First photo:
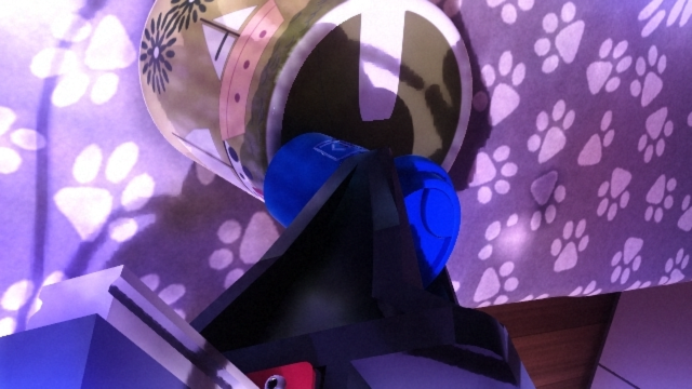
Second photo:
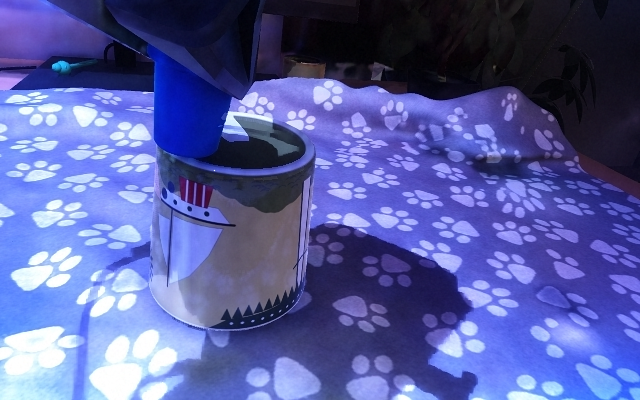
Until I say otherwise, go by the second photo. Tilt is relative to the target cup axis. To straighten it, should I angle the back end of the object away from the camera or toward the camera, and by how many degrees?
Away from the camera, 2 degrees
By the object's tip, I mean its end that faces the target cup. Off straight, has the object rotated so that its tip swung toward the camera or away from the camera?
Away from the camera
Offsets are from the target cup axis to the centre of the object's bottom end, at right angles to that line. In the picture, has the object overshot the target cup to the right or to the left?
It has overshot to the left.
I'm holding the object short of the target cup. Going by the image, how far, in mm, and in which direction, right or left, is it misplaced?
23.9 mm, left
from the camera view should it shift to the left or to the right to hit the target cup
to the right
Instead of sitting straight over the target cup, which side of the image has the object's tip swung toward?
Left
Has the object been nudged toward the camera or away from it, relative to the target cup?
Toward it
